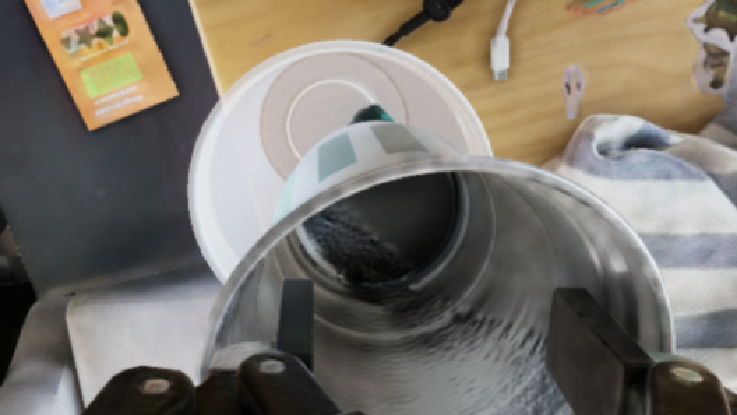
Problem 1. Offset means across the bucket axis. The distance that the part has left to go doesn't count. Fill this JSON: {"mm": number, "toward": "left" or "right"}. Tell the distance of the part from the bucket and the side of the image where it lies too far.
{"mm": 11.0, "toward": "right"}
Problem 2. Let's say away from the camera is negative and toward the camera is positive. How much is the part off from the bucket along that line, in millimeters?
-3.8 mm
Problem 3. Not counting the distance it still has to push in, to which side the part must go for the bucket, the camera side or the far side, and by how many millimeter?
To the camera side, 3.8 mm.
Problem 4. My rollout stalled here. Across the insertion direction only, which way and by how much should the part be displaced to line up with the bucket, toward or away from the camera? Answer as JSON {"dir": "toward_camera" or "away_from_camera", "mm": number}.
{"dir": "toward_camera", "mm": 3.8}
